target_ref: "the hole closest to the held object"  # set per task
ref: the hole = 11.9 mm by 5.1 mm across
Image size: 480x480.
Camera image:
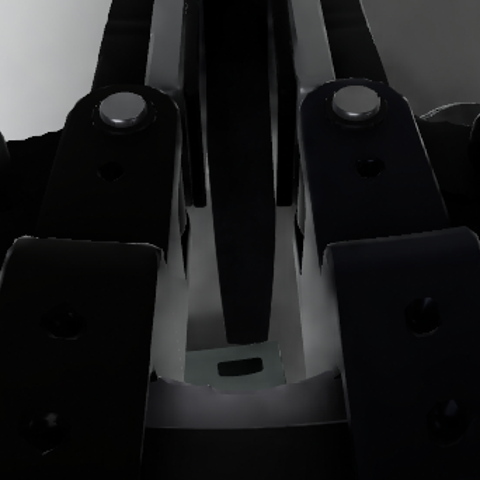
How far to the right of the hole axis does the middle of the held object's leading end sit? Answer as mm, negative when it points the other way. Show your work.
Leading end at (247, 341), hole at (240, 367)
Gap along the axis ≈ 25.5 mm
Pushed straight in, it lands at (248, 380)
Its miss has a component of 7.5 px to the right
Scale that way ≈ 3.83 px/mm
Offset = 7.5 / 3.83 = 2.0 mm
Final answer: 2.0
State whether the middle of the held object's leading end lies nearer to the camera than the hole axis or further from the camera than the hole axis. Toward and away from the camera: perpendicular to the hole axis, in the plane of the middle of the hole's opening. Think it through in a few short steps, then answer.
Leading end at (247, 341), hole at (240, 367)
Gap along the axis ≈ 25.5 mm
Pushed straight in, it lands at (248, 380)
Its miss has a component of 12.9 px nearer to the camera
Scale that way ≈ 3.13 px/mm
Offset = 12.9 / 3.13 = 4.1 mm
Final answer: nearer
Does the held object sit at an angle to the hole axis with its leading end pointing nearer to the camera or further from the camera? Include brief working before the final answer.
If it were straight, the held object would be seen about 26° from end-on
It's seen about 36° from end-on
Its back end leans 36 - 26 = 10° further from the camera, so its leading end points nearer to the camera
Final answer: nearer
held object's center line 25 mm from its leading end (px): (246, 277)
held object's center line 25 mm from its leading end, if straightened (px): (245, 291)
